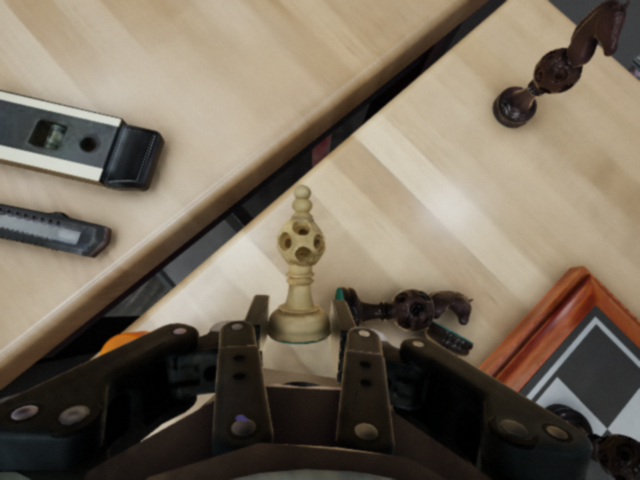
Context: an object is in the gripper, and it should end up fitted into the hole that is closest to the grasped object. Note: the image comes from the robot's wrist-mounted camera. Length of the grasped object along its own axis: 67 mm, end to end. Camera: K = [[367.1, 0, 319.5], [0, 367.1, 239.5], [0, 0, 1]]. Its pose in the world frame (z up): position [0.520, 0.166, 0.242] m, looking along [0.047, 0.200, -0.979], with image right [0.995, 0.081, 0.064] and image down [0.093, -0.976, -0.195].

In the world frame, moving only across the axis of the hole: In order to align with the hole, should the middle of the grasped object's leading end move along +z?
yes

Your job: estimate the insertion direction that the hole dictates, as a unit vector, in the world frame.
[0.07, -0.96, -0.28]

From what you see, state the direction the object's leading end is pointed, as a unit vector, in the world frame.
[0.08, -0.96, -0.28]

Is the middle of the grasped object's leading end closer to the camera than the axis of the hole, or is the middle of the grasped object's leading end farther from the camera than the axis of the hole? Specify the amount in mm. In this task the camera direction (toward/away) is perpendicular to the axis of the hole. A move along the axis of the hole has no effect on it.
farther, 3.9 mm

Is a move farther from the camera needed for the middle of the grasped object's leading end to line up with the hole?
no
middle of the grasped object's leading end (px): (299, 333)
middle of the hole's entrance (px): (299, 397)
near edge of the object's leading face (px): (298, 345)
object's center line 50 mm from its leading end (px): (300, 224)
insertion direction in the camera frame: [-0.02, 1.00, 0.08]
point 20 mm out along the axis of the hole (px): (299, 355)
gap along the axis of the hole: 28.5 mm
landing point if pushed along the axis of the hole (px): (297, 393)
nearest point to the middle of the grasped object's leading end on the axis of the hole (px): (300, 336)
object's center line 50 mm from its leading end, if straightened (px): (300, 224)
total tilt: 0 degrees
